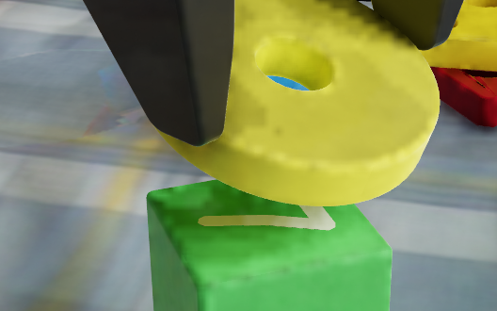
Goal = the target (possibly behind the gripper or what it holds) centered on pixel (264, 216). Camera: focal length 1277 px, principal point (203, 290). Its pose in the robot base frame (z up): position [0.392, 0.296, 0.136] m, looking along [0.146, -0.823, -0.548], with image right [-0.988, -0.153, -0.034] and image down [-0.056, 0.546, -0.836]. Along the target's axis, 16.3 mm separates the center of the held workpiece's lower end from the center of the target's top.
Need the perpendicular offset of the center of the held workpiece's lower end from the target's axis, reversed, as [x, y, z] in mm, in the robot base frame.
[2.1, 5.6, 0.0]

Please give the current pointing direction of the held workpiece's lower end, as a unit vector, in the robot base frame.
[0.28, -0.20, -0.94]

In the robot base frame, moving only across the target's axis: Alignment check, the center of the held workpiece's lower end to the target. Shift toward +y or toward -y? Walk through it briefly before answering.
Move to the right ≈ -2.7 mm, along [-0.99, -0.11, 0.00]
Move away from the viewer ≈ -5.3 mm, along [0.11, -0.99, 0.00]
y: -2.7 × -0.11 + -5.3 × -0.99 = 5.5 mm
Answer: +y

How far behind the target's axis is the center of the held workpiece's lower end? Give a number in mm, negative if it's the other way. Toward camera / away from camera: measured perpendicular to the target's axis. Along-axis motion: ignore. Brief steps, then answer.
Lower end at (281, 103), target at (264, 216)
Gap along the axis ≈ 16.3 mm
Pushed straight on, it lands at (281, 199)
Its miss has a component of 17.2 px away from the viewer
Scale that way ≈ 3.22 px/mm
Offset = 17.2 / 3.22 = 5.3 mm
Answer: 5.3

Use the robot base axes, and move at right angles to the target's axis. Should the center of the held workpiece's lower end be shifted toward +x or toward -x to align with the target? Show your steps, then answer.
Move to the right ≈ -2.7 mm, along [-0.99, -0.11, 0.00]
Move away from the viewer ≈ -5.3 mm, along [0.11, -0.99, 0.00]
x: -2.7 × -0.99 + -5.3 × 0.11 = 2.1 mm
Answer: +x

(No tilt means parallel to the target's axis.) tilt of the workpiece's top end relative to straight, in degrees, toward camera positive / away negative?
+14°

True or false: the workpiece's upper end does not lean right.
false

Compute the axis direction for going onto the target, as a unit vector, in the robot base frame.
[0.00, 0.00, -1.00]

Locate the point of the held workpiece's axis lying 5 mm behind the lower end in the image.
(290, 77)

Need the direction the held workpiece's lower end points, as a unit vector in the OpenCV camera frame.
[-0.22, 0.66, 0.72]

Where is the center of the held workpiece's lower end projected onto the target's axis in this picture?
(263, 119)

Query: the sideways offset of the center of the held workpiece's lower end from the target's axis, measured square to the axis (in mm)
6.0
